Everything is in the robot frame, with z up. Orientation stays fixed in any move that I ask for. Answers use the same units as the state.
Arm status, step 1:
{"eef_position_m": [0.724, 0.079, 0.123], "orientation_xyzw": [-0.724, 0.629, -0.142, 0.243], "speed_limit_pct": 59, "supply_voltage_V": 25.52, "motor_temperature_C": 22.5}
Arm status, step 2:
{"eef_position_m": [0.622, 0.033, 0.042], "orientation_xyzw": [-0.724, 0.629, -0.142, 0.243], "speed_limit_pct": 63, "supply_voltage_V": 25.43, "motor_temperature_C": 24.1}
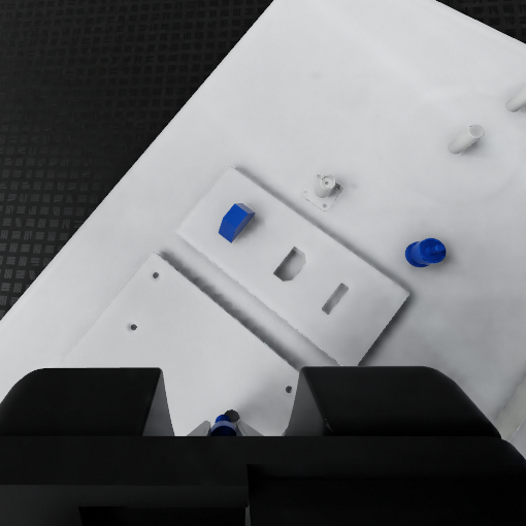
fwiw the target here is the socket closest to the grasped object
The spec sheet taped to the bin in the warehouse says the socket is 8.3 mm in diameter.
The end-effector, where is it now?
[0.622, 0.033, 0.042]

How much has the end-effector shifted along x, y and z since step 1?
[-0.102, -0.046, -0.081]
